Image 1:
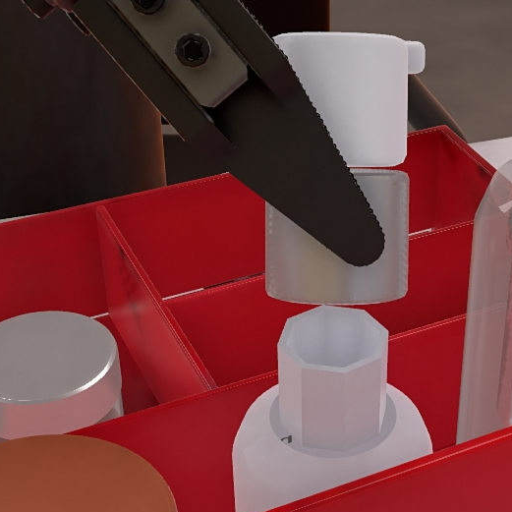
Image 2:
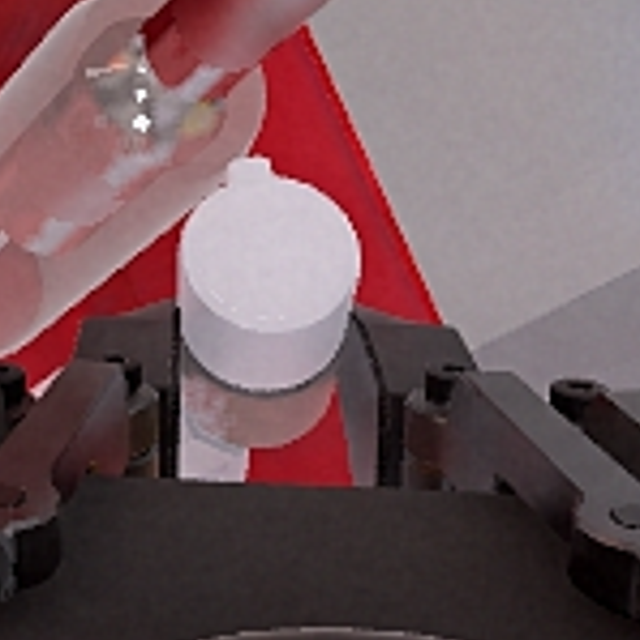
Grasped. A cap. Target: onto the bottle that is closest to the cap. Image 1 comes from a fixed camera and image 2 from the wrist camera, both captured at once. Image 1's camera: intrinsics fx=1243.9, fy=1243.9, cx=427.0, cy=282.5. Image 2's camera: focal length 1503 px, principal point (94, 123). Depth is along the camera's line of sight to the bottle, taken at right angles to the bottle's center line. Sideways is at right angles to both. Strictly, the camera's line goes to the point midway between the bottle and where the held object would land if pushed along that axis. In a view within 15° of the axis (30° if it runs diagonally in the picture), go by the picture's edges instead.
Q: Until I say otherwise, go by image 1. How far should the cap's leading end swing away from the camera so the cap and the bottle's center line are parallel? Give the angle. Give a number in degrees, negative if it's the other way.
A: 28
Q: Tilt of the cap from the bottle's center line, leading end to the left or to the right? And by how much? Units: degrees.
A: 0°
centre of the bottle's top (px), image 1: (333, 337)
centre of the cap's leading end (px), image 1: (336, 295)
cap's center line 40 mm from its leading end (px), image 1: (338, 65)
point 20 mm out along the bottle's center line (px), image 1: (333, 245)
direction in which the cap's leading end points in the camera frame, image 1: [-0.02, 0.99, 0.13]
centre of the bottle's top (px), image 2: (225, 394)
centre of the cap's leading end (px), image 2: (254, 373)
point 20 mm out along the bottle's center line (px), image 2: (291, 356)
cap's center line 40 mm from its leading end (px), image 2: (267, 266)
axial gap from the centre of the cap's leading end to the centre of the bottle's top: 9.3 mm
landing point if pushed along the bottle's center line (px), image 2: (224, 391)
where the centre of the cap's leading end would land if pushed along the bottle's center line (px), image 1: (336, 337)
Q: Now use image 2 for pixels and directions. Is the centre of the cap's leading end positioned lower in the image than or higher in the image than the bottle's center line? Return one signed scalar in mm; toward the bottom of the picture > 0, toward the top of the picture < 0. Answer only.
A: -0.6
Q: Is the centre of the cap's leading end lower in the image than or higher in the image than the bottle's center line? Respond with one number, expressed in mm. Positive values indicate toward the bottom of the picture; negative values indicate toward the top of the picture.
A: -0.6
